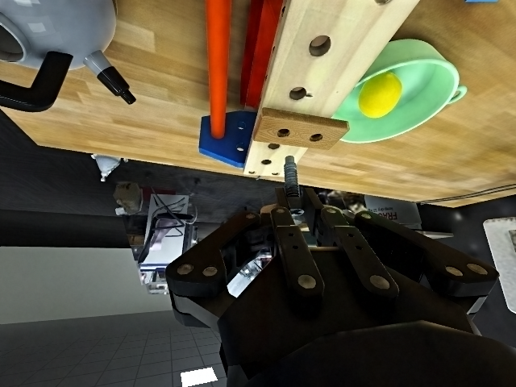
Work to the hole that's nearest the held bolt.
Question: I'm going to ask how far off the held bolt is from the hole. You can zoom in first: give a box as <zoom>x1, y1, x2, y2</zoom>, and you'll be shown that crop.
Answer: <zoom>240, 110, 360, 230</zoom>
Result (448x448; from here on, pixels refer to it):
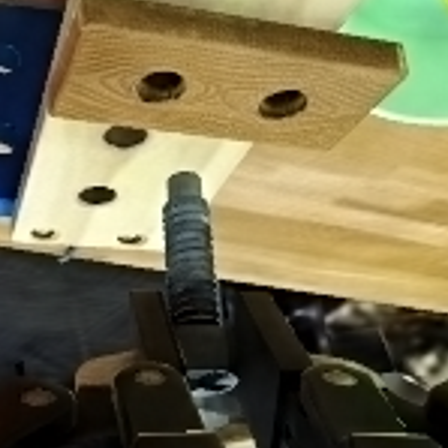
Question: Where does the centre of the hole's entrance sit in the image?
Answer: (161, 88)
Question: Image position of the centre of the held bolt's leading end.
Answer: (183, 180)
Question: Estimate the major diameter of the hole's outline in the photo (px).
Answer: 50 px
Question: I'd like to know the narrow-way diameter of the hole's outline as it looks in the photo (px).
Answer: 30 px
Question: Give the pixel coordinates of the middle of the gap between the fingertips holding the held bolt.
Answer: (195, 333)
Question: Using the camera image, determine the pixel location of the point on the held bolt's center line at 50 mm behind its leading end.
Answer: (197, 374)
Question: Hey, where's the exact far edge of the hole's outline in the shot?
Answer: (162, 102)
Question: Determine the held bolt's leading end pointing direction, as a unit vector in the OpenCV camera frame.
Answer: [0.00, -0.91, 0.42]
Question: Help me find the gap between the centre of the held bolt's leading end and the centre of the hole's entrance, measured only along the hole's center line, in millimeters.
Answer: 33.1 mm
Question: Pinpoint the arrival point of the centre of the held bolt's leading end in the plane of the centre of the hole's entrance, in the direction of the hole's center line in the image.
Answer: (175, 66)
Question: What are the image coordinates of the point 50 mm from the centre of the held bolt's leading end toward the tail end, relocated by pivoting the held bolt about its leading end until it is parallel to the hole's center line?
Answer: (199, 380)
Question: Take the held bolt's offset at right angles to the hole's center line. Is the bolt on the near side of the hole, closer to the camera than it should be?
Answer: Yes
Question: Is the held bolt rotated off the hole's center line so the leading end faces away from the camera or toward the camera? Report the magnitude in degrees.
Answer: Away, 5°
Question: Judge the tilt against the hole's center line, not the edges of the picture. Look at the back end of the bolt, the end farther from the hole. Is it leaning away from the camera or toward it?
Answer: Toward it
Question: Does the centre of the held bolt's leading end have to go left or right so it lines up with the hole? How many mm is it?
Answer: Left, 4.0 mm
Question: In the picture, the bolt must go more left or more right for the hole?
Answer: More left
